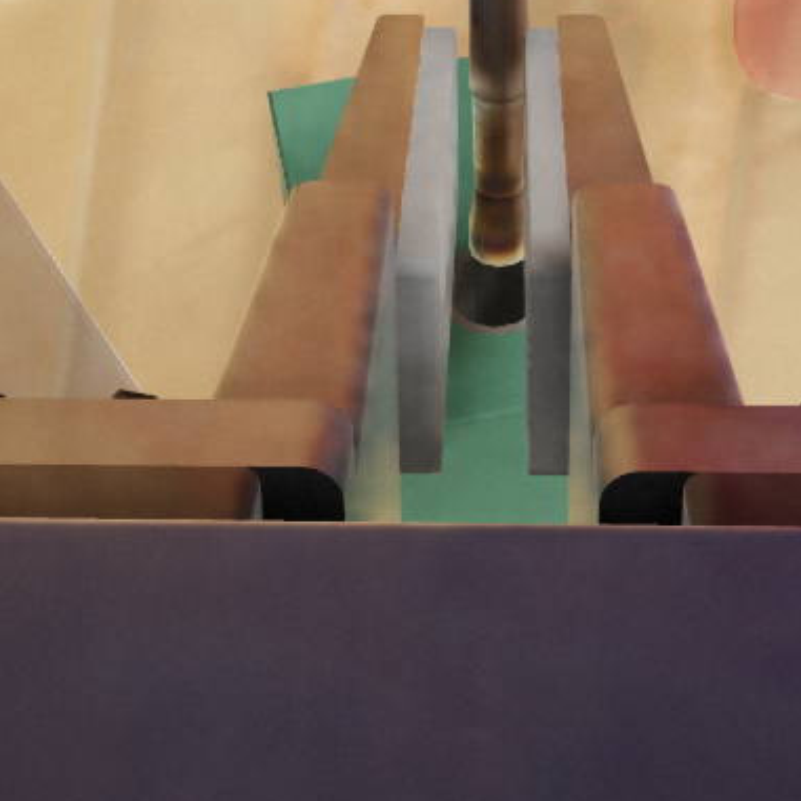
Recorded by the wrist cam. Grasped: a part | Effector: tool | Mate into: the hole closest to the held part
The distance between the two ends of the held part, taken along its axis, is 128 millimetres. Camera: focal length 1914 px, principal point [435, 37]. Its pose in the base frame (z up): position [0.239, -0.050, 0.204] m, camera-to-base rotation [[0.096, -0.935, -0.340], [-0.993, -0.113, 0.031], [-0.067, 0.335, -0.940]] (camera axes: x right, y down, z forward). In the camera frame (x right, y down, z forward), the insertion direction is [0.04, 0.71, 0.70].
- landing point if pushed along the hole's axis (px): [499, 272]

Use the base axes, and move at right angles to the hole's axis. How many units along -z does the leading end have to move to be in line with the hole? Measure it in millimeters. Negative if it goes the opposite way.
-1.8

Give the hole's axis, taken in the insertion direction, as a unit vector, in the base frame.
[-0.90, -0.10, -0.42]
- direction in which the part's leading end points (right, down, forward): [0.02, 0.85, 0.52]

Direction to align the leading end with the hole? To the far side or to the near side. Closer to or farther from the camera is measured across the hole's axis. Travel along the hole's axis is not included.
near side

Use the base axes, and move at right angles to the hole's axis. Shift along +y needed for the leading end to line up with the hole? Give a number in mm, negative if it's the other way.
+0.3

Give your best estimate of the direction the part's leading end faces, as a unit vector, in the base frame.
[-0.97, -0.10, -0.20]
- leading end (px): [499, 247]
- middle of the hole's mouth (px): [495, 288]

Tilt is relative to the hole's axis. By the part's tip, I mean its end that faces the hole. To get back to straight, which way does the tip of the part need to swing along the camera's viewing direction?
Away from the camera

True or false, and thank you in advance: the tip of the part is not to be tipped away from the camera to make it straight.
False
